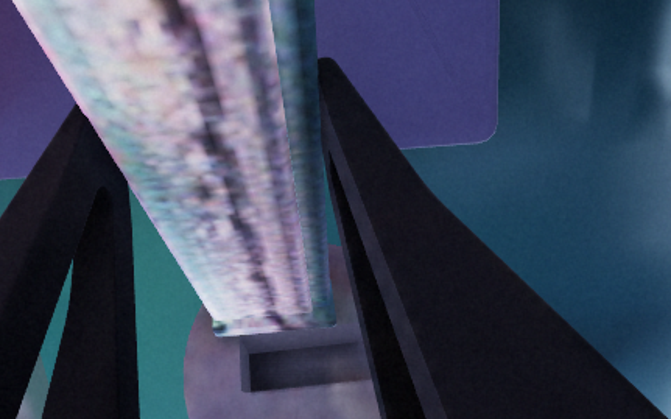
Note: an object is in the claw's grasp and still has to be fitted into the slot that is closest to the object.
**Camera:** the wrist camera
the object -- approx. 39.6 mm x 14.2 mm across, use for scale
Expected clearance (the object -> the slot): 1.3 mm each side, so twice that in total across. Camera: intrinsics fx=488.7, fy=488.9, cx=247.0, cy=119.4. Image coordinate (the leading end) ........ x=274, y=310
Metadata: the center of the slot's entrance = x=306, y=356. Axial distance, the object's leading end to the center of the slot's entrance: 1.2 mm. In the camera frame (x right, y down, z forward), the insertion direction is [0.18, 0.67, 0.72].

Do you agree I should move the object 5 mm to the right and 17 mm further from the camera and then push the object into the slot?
Not yet. That move goes the wrong way. Swing the object's tail end 3.4° further from the camera, pivoting on its leading end. Move the object 5 mm to the right and 17 mm nearer to the camera. Then push it straight in.

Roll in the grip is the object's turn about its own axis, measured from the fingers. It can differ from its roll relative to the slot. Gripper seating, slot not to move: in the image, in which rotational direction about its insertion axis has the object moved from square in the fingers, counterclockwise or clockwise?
Clockwise

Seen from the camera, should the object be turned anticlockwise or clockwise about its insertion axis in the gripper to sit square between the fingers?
Anticlockwise
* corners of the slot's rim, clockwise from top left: x=239, y=336, x=368, y=321, x=380, y=378, x=241, y=393
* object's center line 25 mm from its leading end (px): x=265, y=282
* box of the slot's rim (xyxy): [239, 321, 380, 393]
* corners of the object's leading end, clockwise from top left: x=216, y=295, x=330, y=284, x=337, y=327, x=216, y=338
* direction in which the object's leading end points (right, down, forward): [0.15, 0.63, 0.76]
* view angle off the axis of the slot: 17.1°
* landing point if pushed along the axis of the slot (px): x=274, y=312
